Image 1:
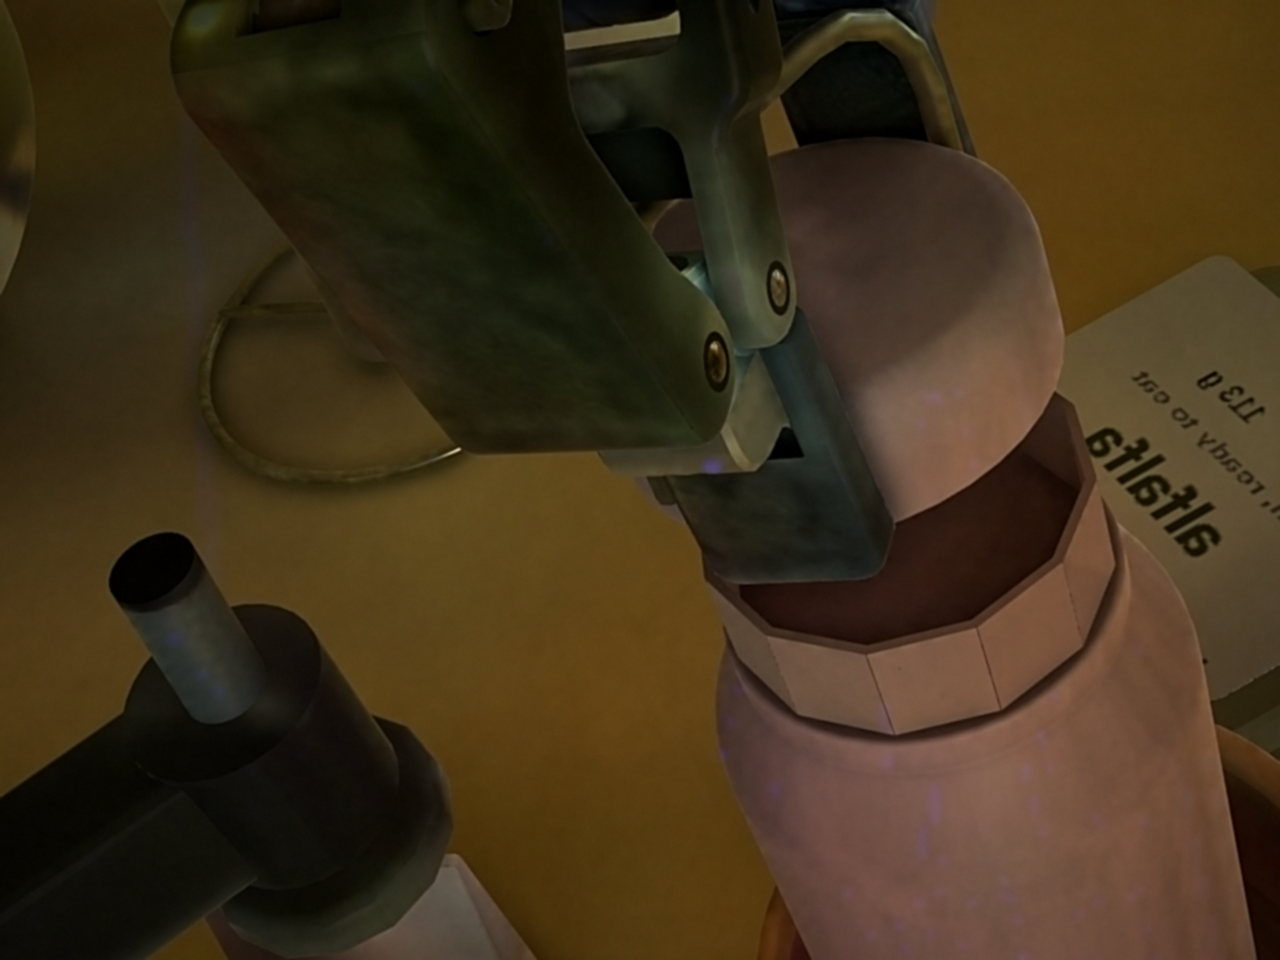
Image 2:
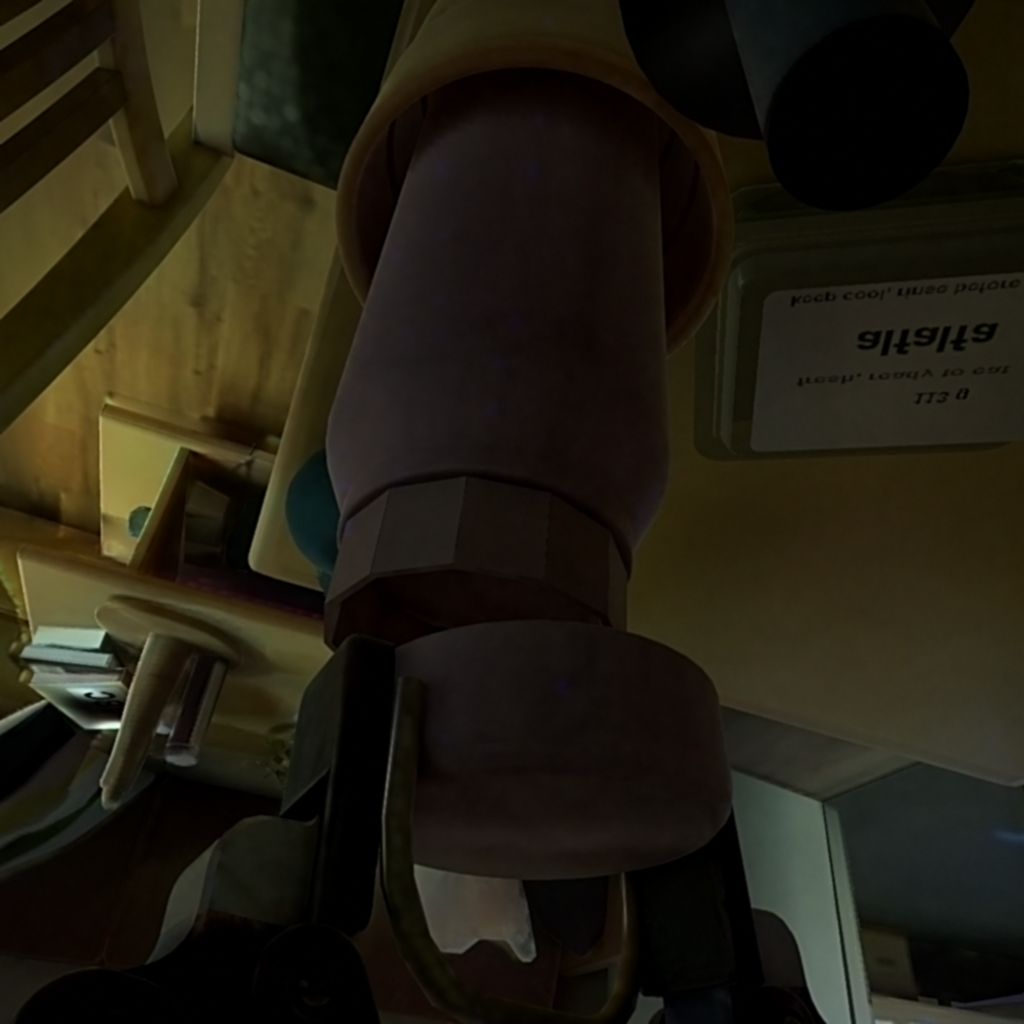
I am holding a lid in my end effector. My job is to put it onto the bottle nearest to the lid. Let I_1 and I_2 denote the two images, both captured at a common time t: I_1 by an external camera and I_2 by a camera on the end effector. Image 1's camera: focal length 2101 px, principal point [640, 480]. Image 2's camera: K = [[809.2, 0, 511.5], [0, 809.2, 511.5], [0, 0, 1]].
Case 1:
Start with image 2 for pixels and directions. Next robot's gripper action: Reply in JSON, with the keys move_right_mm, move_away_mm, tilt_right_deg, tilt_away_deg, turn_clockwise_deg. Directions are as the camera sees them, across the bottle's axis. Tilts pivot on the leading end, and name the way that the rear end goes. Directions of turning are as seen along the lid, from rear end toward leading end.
{"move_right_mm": -11.5, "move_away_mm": 1.3, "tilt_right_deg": -5, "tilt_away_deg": 1, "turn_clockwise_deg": 0}
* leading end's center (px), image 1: [838, 382]
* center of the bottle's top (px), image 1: [889, 491]
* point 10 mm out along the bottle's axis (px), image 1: [872, 439]
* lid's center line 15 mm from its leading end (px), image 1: [807, 295]
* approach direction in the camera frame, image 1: [0.29, 0.66, 0.69]
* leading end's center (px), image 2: [533, 710]
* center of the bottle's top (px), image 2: [471, 650]
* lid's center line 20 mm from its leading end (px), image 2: [534, 836]
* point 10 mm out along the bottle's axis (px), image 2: [464, 703]
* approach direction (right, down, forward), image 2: [0.09, -0.79, 0.61]
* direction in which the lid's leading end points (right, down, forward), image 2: [0.01, -0.78, 0.62]
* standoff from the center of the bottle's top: 1.1 cm
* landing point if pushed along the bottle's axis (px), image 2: [538, 653]
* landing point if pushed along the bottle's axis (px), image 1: [856, 437]
